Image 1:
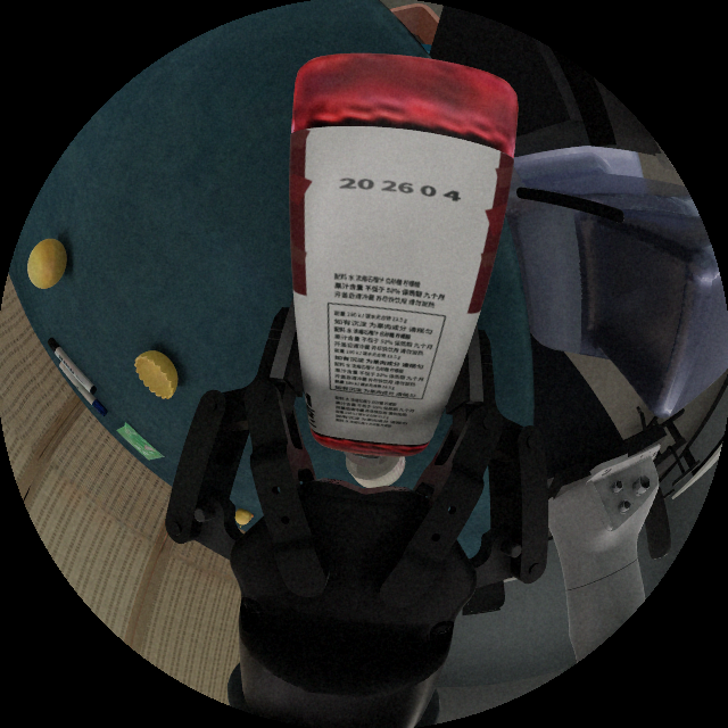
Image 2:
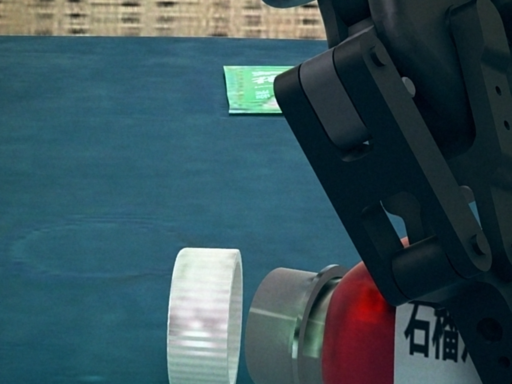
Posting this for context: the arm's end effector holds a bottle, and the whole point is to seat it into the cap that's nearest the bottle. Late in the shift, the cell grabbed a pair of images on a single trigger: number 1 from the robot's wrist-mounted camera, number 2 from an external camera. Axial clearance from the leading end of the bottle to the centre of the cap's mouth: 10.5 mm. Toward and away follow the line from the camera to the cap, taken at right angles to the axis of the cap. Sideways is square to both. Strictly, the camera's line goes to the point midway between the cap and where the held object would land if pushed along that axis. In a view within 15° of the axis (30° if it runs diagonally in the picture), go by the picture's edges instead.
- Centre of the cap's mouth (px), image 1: (372, 454)
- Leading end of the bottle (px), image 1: (367, 445)
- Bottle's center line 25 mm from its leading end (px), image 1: (370, 421)
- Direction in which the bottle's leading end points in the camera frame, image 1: [-0.06, 0.78, 0.63]
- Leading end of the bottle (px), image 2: (273, 327)
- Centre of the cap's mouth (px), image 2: (235, 323)
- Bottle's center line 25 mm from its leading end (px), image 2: (357, 342)
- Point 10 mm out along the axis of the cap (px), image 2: (271, 325)
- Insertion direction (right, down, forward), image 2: [-1.00, -0.05, 0.09]
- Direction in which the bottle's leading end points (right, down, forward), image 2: [-0.88, -0.12, 0.46]
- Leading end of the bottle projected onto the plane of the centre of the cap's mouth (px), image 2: (235, 325)
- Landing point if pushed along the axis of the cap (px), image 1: (372, 453)
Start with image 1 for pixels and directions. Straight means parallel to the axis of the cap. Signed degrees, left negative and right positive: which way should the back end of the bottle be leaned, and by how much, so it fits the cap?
-19°
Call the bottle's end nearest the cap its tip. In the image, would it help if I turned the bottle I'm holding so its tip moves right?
Yes
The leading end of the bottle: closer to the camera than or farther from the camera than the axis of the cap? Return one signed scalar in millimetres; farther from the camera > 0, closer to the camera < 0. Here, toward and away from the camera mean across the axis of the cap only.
0.7
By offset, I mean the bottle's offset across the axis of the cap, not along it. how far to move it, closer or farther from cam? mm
closer, 0.7 mm
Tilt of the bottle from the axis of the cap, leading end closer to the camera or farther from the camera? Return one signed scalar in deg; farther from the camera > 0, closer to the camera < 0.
13
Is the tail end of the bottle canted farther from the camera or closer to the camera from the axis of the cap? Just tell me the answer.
Closer
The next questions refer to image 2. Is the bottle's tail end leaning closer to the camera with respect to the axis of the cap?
Yes
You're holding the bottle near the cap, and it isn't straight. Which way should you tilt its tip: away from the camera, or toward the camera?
toward
